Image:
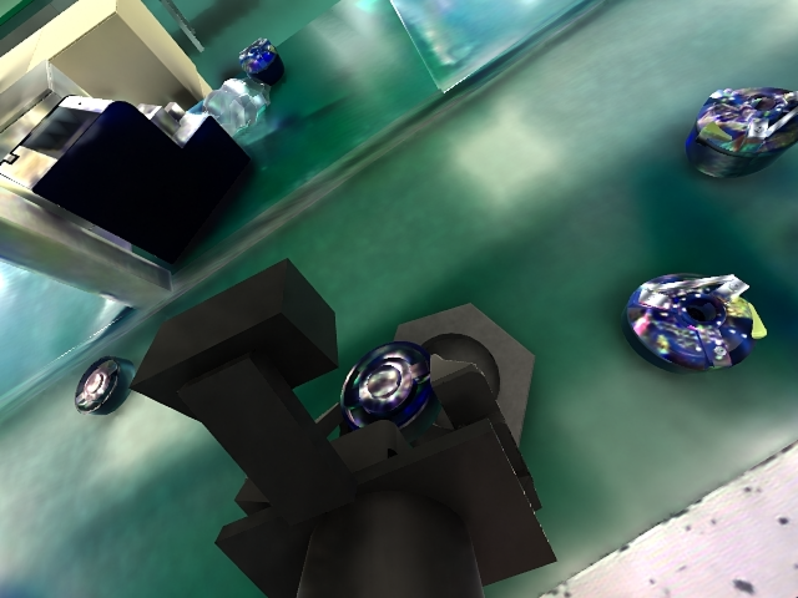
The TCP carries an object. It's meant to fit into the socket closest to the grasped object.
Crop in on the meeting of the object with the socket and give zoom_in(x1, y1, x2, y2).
zoom_in(220, 230, 510, 520)
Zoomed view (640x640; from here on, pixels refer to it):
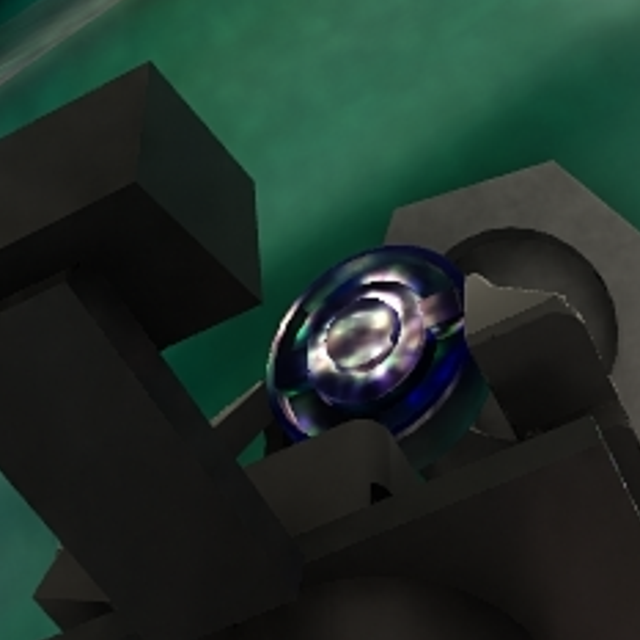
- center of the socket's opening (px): [509, 327]
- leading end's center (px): [393, 370]
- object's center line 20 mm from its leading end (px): [363, 335]
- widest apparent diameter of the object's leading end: 224 px
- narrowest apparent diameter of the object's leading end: 176 px
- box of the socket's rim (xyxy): [410, 227, 617, 439]
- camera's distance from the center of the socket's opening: 23.8 cm
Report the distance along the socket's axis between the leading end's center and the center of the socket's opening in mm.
Can't tell exactly when looking along the axis: roughly 7 to 32 mm. A look from the side would settle it.
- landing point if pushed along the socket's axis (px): [417, 379]
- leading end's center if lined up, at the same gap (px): [495, 312]
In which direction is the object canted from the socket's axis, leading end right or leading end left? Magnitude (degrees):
right, 8 deg
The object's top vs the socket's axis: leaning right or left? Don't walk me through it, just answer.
left
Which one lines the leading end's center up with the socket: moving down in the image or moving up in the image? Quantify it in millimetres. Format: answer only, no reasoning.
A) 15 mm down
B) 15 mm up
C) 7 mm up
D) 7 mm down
B
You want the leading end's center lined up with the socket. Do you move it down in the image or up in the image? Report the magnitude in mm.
up, 15 mm
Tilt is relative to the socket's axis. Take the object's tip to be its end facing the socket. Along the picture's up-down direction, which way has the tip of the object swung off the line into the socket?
Downward
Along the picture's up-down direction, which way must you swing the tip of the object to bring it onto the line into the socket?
Upward
